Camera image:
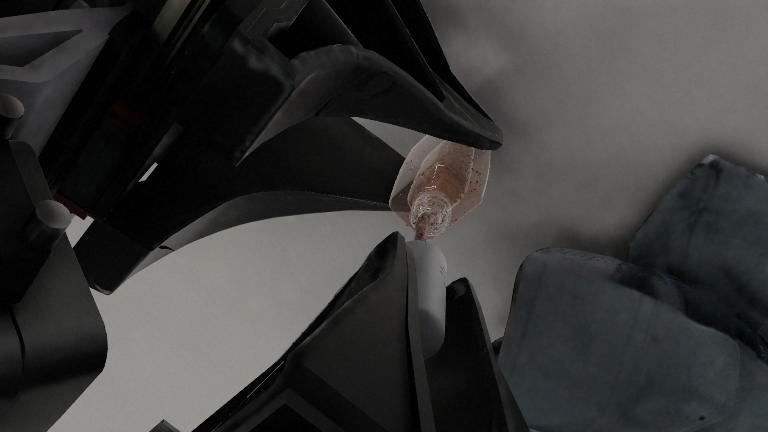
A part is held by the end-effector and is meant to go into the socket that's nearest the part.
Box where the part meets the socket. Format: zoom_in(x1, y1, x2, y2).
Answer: zoom_in(340, 160, 460, 280)
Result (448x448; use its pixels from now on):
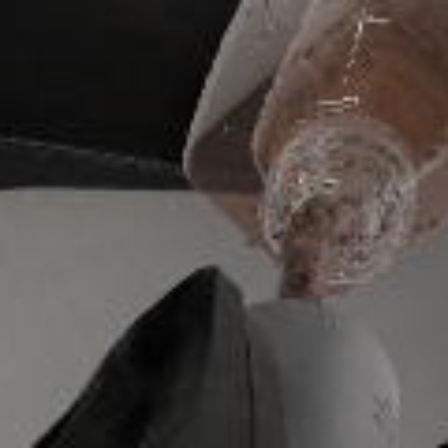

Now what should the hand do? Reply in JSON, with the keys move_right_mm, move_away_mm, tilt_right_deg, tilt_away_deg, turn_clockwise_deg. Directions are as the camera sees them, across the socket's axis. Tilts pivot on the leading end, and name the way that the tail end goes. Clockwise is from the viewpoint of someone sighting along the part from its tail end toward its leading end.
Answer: {"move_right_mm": 1.7, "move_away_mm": 1.7, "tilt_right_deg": -5, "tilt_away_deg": 9, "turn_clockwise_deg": 0}

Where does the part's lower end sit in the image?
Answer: (309, 226)

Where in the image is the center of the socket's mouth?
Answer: (331, 230)

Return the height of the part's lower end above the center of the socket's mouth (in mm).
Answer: 2.8 mm

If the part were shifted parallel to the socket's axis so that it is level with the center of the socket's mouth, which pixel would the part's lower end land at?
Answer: (315, 207)
